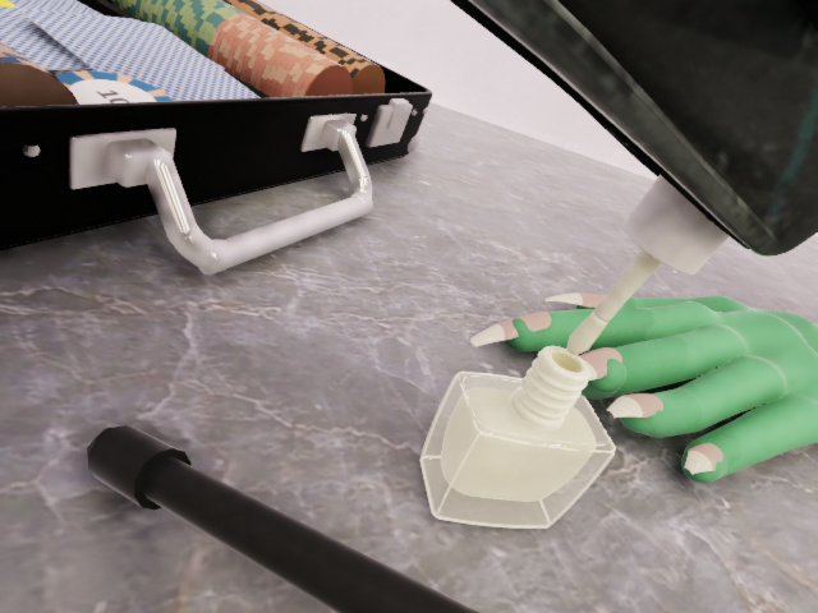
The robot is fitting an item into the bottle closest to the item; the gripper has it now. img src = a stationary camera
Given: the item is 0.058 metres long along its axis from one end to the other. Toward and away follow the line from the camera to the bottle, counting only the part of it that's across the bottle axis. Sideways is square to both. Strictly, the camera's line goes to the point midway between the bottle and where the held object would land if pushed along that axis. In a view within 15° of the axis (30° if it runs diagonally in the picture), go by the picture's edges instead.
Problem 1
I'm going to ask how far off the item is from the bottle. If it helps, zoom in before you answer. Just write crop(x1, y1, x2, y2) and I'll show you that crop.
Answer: crop(490, 230, 670, 410)
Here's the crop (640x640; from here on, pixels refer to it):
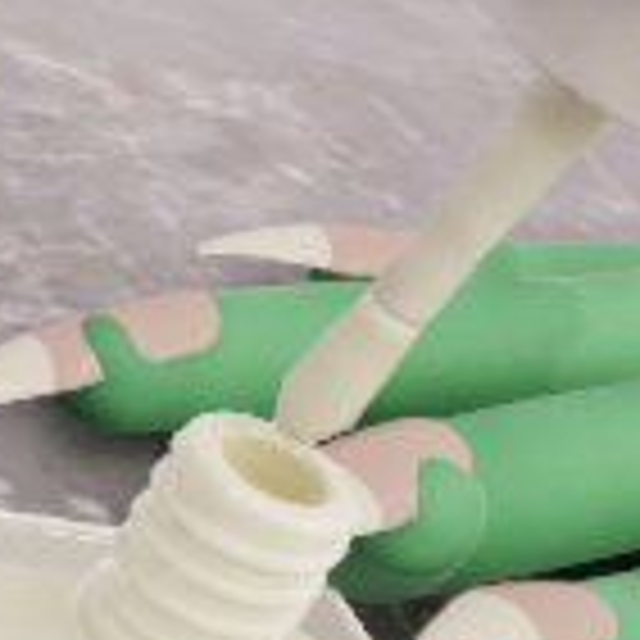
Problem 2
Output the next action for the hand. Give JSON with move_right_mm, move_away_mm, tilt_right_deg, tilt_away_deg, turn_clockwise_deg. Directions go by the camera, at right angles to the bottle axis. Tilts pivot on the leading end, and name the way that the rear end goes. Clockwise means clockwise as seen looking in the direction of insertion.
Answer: {"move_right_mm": 0.3, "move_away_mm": -0.4, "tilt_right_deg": -5, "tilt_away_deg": -3, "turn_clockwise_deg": 0}
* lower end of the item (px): (291, 433)
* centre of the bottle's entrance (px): (275, 467)
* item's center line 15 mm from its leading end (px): (450, 242)
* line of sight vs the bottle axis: 61°
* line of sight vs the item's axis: 65°
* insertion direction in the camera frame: [-0.34, 0.77, 0.53]
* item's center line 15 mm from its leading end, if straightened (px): (428, 233)
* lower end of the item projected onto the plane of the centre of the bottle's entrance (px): (271, 461)
